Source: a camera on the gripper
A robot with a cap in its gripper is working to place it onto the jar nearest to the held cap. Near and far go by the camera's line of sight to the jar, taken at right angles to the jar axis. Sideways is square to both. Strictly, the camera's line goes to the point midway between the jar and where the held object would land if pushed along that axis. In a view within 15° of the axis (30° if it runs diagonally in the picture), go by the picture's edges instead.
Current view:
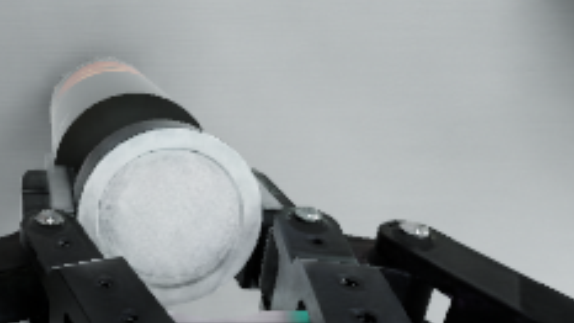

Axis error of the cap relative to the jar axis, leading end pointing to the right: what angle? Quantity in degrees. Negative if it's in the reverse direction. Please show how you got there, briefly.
Leading end at [155, 203]
10 mm back along its center line: [166, 216]
If it were straight, that would be at [164, 218]
The difference has a component of 3.6 px to the right
At about 4.57 px/mm, that's 3.6 / 4.57 = 0.8 mm
Its back end leans asin(0.8 / 10) = 5° that way, so its leading end points to the left
=> -5
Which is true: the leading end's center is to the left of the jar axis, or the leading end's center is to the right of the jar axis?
Right
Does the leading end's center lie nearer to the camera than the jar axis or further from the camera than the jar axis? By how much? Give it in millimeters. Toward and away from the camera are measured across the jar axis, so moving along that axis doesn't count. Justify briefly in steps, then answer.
Leading end at [155, 203], jar at [132, 170]
Gap along the axis ≈ 11.3 mm
Pushed straight on, it lands at [147, 188]
Its miss has a component of 22.5 px further from the camera
Scale that way ≈ 3.71 px/mm
Offset = 22.5 / 3.71 = 6.1 mm
=> Further, 6.1 mm
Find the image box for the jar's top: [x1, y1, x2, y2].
[53, 92, 213, 244]
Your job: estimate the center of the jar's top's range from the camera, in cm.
15.5 cm
